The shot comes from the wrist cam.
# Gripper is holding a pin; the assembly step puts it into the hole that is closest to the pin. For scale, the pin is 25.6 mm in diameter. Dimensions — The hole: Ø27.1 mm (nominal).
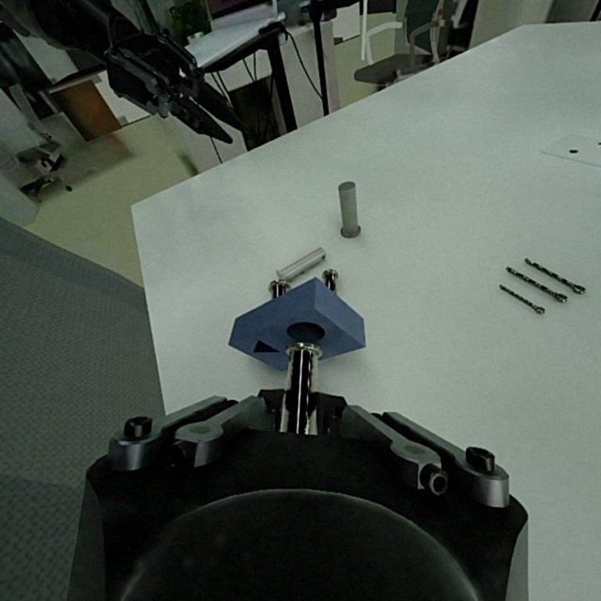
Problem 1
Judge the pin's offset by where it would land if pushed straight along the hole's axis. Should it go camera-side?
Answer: Yes.
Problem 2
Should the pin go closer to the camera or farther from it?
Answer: Closer
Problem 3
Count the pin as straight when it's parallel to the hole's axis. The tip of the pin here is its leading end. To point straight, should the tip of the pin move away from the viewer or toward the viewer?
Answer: away
